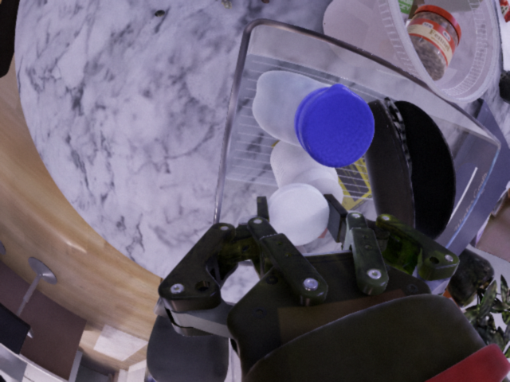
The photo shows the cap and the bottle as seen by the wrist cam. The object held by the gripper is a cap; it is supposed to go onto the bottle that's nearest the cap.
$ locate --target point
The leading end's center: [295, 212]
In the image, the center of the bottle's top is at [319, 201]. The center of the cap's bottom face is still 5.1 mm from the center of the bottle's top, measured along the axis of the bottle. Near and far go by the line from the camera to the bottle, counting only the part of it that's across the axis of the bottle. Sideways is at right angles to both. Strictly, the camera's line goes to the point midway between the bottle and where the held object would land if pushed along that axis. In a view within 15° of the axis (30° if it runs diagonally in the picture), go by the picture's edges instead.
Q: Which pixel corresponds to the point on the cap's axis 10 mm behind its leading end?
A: [298, 218]
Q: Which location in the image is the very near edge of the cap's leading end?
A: [282, 186]
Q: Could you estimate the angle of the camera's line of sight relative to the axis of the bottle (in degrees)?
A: 39°
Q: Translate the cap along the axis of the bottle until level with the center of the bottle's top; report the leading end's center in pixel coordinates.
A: [294, 208]
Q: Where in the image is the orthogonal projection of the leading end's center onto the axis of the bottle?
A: [321, 205]
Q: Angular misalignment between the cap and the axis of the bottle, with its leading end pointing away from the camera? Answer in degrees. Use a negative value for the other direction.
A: 10
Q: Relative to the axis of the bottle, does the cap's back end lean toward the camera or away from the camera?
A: Toward
